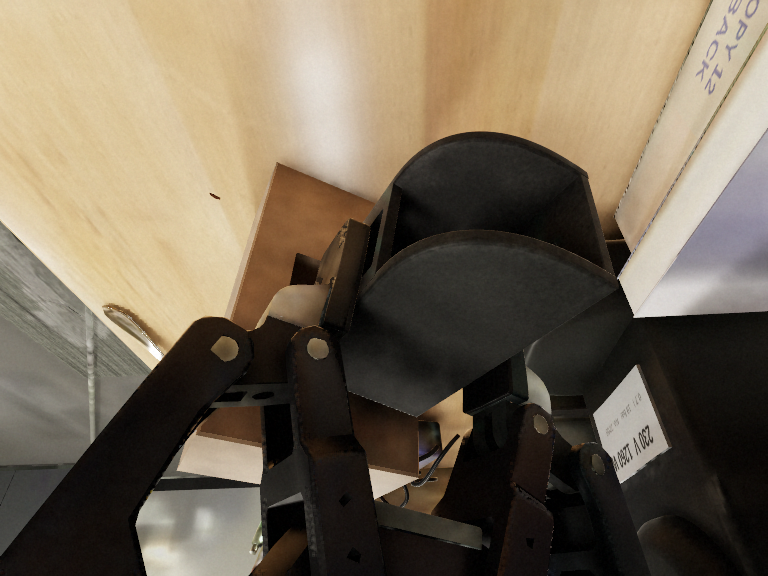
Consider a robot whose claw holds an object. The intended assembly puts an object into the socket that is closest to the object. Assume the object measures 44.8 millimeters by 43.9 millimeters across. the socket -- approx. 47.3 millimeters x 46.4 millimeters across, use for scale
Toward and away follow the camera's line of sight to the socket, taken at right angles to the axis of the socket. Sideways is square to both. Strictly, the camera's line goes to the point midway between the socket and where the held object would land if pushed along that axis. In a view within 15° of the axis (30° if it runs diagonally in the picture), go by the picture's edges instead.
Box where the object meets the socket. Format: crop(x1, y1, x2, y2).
crop(160, 100, 590, 530)
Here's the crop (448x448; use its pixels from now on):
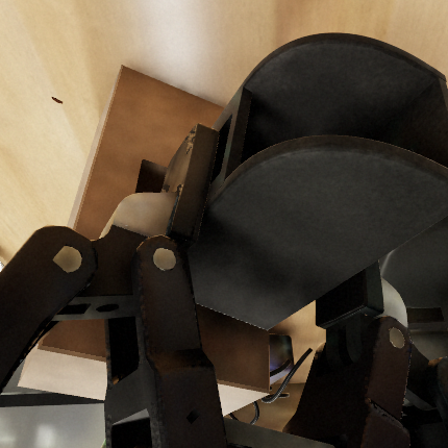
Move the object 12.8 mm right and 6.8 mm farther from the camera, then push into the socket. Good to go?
Not yet. That move goes the wrong way. Turn the object 7° counterclockwise, as seen from its back end. Shift the object 12.8 mm left and 6.8 mm farther from the camera. Then push it straight in.
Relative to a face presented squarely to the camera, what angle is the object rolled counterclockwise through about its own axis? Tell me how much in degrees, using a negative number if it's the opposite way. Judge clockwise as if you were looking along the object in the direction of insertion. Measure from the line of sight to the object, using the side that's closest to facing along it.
28
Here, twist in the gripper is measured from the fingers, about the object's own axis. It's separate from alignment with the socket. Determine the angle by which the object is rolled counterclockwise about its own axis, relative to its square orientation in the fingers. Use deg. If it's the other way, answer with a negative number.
-4
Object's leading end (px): [219, 251]
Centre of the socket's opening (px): [192, 227]
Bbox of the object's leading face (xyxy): [143, 177, 277, 332]
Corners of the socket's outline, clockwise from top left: [142, 158], [248, 196], [246, 301], [119, 267]
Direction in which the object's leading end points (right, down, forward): [-0.48, 0.53, 0.70]
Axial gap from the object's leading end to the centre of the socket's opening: 8.3 mm
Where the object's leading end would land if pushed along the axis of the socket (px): [209, 261]
